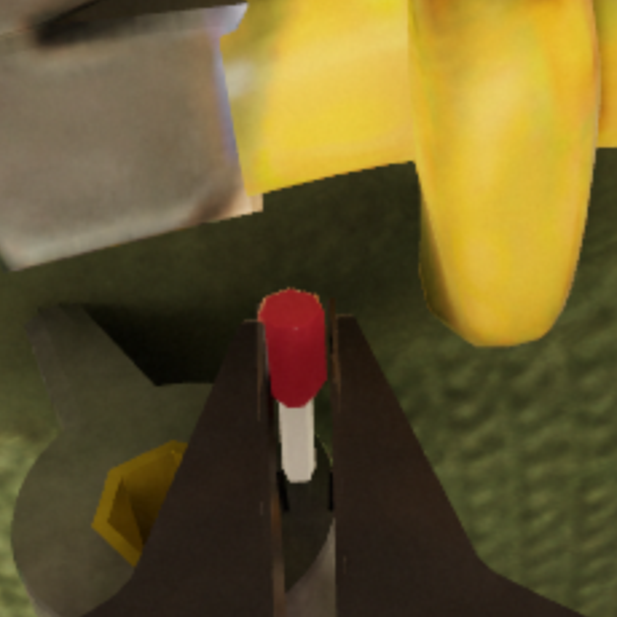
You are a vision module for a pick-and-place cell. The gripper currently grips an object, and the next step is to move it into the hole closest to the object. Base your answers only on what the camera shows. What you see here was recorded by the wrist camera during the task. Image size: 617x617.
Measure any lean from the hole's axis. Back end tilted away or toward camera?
away
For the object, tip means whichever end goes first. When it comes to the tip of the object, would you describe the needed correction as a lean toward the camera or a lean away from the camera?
Away
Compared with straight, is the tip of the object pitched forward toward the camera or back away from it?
The tip is pitched forward toward the camera.
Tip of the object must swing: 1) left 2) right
2
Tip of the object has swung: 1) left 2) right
1
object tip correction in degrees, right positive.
5
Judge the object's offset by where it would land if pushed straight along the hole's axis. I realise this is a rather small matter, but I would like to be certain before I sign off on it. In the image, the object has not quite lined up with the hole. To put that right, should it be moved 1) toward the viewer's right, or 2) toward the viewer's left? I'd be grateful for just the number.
2
